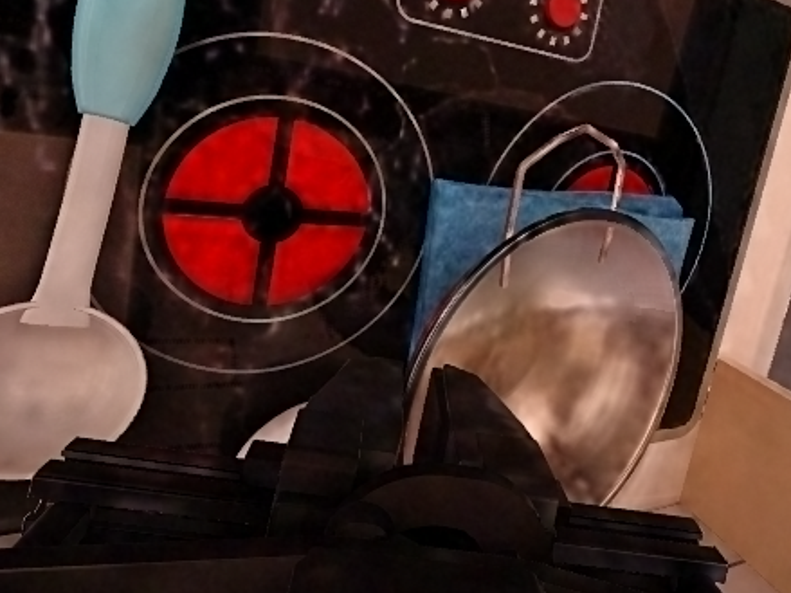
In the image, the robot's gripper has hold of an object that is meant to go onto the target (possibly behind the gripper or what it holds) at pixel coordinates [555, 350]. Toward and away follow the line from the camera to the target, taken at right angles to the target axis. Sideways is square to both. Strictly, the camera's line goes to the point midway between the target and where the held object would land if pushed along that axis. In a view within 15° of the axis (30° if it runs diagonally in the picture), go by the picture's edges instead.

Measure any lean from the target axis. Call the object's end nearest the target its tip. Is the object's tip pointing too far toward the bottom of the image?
Yes

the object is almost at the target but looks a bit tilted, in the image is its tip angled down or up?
its tip is angled down.

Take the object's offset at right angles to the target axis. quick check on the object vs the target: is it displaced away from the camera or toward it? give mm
toward the camera, 32 mm

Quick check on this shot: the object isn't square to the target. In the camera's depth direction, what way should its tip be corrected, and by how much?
Away from the camera, 5.4°
